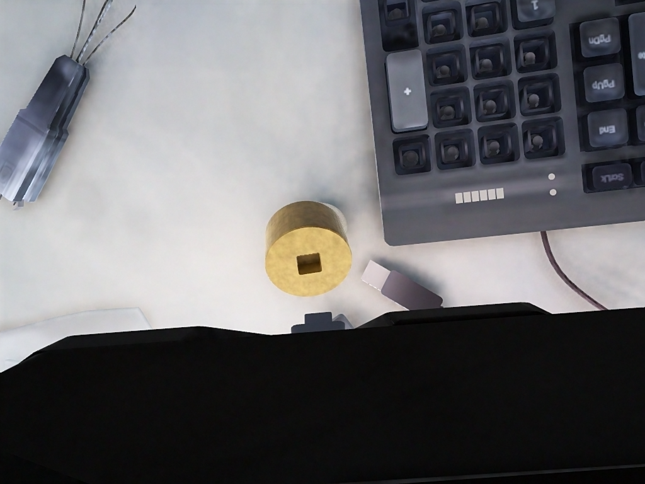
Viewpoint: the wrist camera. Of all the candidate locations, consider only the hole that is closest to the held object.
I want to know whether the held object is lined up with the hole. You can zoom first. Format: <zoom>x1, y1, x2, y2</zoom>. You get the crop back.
<zoom>220, 200, 380, 360</zoom>
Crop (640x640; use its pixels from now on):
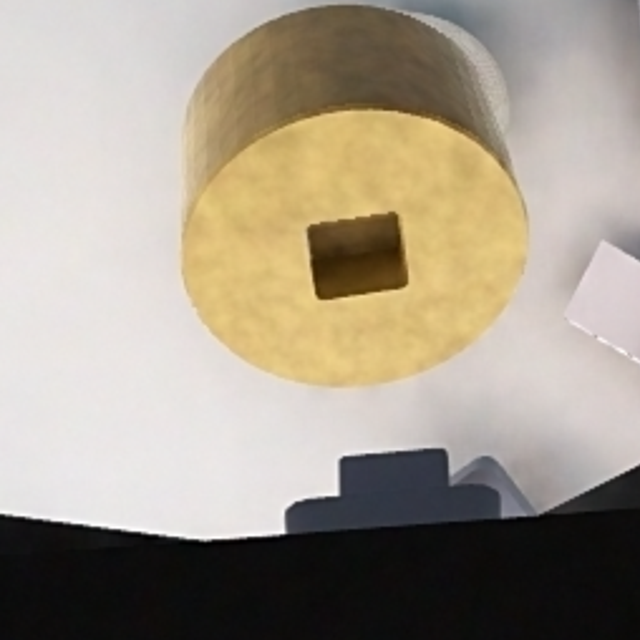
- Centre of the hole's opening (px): [357, 257]
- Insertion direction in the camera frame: [-0.12, -0.55, 0.83]
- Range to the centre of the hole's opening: 15.2 cm
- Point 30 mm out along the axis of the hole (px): [392, 472]
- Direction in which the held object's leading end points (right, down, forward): [-0.05, -0.68, 0.73]
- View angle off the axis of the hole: 37.2°
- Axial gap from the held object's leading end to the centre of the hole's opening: 34.8 mm
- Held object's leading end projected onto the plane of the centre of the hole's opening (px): [355, 228]
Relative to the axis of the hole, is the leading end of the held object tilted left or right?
Right
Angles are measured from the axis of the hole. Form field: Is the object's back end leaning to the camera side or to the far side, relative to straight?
The back end leans 8.7° to the far side.
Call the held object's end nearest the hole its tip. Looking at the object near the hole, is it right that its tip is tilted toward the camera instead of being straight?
Yes
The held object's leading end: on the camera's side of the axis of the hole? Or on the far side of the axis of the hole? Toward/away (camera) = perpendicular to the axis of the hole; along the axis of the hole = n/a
Camera's side
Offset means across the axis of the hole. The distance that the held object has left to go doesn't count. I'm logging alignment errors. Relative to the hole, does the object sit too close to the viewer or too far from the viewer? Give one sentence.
It sits too close to the viewer.
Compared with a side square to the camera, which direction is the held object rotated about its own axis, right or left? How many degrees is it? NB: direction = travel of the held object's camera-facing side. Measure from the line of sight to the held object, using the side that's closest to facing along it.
Left, 3.1°
